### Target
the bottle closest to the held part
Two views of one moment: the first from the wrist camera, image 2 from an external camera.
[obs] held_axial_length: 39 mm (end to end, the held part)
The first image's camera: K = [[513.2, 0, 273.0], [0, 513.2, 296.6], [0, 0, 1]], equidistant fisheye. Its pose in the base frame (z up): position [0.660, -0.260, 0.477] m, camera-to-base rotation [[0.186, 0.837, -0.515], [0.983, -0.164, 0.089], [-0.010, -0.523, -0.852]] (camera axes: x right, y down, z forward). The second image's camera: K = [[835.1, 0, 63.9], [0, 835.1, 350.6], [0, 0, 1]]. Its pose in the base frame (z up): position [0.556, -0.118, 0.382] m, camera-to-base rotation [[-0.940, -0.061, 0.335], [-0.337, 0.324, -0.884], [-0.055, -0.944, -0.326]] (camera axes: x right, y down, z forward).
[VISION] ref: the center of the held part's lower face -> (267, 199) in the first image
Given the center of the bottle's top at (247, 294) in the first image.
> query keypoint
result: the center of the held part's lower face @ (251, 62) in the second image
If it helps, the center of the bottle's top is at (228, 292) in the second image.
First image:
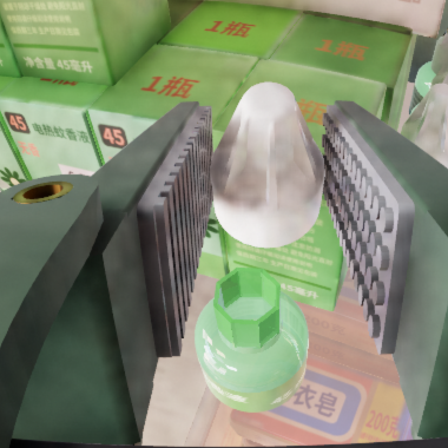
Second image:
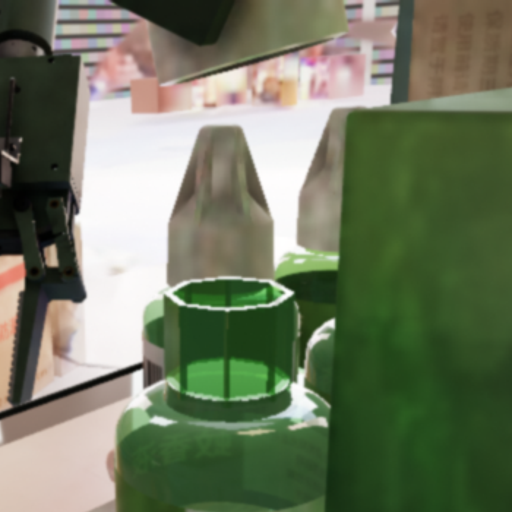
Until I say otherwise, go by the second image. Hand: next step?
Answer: Tilt the held part's upper end 13° right and 3° to the near side, pivoting on its lower end. Shift the held part 3.1 mm left and 8.3 mm to the far side. Then push it straight on.
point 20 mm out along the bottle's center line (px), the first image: (243, 256)
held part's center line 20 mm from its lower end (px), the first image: (267, 155)
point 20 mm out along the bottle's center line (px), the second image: (229, 171)
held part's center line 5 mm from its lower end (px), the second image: (244, 26)
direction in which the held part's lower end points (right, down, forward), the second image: [0.26, 0.94, 0.23]
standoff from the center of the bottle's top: 36.5 mm
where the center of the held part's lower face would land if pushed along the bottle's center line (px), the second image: (247, 306)
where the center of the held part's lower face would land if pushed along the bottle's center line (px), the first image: (269, 279)
